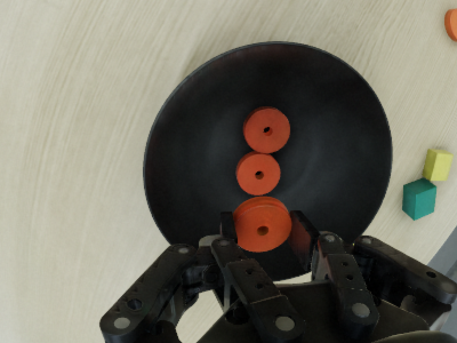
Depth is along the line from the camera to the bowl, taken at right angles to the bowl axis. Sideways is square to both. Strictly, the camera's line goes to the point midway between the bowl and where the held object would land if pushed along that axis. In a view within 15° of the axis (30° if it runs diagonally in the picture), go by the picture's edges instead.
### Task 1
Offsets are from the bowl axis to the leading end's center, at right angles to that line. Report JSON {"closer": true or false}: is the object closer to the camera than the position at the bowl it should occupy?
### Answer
{"closer": false}

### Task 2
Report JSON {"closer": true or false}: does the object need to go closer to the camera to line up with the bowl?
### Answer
{"closer": true}

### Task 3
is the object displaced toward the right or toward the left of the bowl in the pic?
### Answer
toward the left

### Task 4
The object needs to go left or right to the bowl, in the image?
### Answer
Right

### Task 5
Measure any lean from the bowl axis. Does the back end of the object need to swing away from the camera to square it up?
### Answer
No
